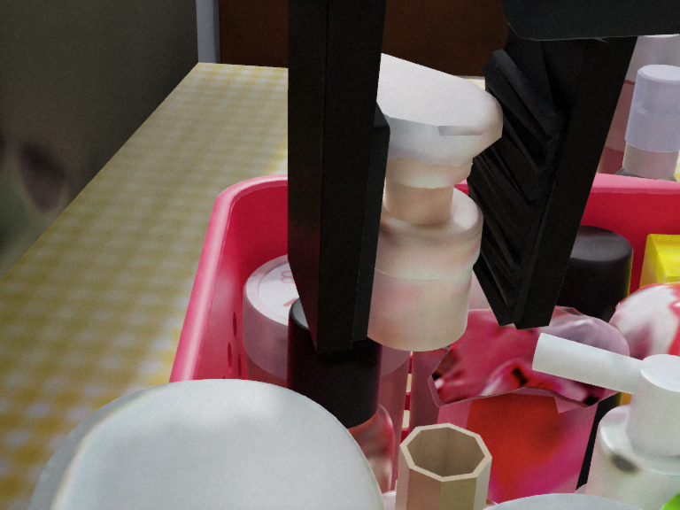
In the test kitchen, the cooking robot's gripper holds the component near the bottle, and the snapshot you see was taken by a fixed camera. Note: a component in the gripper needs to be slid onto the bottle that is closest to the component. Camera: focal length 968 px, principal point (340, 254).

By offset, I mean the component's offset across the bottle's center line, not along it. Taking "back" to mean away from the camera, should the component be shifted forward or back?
forward
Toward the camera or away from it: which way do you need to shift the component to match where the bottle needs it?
Toward
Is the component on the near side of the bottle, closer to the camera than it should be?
No
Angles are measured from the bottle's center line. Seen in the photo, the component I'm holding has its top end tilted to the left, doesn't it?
No
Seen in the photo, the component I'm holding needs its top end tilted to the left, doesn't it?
Yes
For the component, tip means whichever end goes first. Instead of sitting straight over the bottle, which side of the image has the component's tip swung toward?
Left
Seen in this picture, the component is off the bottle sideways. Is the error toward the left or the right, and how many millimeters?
Toward the left, 10.0 mm
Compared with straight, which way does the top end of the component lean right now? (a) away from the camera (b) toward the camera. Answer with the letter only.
b
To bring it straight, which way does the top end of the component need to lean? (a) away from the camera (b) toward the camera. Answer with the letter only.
a
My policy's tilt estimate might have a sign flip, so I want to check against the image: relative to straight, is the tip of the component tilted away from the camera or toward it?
The tip is tilted away from the camera.
